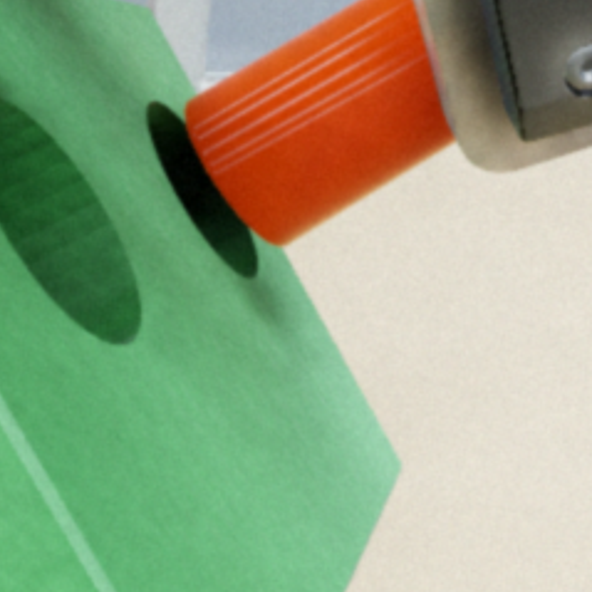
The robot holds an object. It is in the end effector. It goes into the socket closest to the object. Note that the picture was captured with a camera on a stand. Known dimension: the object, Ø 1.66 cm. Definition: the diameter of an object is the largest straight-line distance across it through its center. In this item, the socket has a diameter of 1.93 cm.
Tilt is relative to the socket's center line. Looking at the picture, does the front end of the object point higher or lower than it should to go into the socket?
lower

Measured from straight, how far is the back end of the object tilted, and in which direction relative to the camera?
1.7°, toward the camera

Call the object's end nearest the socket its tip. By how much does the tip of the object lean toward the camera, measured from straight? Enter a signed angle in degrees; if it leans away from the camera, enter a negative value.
-1.7°

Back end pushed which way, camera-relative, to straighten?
Away from the camera.
